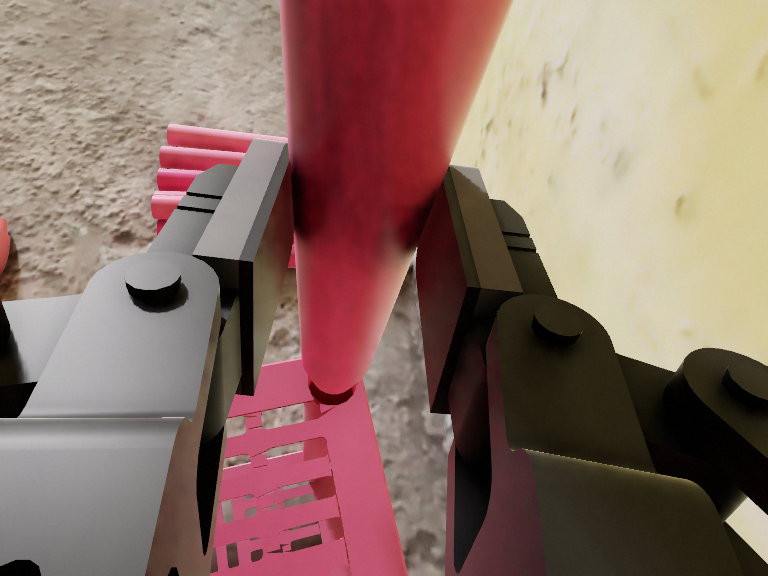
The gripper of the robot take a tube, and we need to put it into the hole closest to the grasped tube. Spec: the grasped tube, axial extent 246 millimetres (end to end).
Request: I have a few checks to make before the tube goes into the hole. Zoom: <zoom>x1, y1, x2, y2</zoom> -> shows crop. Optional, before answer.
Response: <zoom>250, 310, 400, 460</zoom>
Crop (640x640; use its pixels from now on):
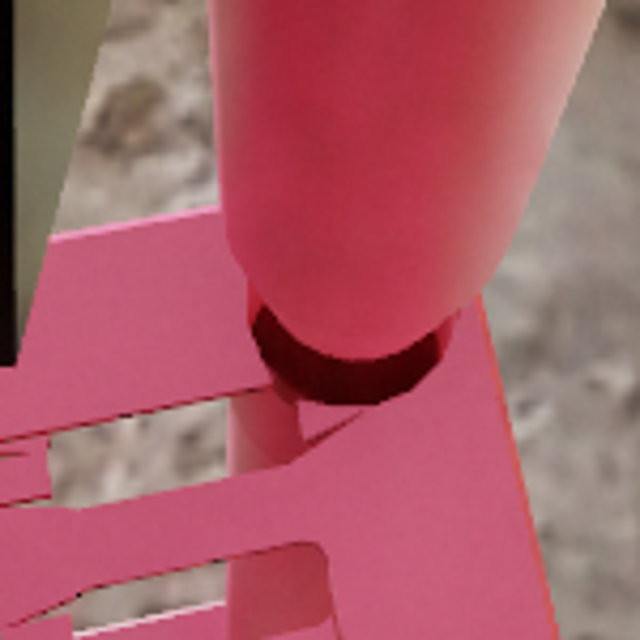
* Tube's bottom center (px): [359, 263]
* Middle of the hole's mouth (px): [352, 303]
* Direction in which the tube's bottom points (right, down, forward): [-0.12, 0.39, 0.91]
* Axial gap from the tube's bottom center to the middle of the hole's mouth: 2.27 cm
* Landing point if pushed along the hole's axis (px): [346, 329]
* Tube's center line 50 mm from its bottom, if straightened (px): [396, 61]
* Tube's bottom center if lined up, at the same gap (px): [365, 234]
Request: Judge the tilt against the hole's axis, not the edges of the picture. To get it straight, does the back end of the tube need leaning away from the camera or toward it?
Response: Away from the camera
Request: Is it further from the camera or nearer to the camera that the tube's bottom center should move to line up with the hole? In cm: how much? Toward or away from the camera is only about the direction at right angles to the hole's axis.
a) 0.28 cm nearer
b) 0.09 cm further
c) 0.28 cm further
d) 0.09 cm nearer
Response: c
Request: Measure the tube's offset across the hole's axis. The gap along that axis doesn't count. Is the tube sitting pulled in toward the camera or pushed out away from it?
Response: Pulled in toward the camera, 2.8 mm.
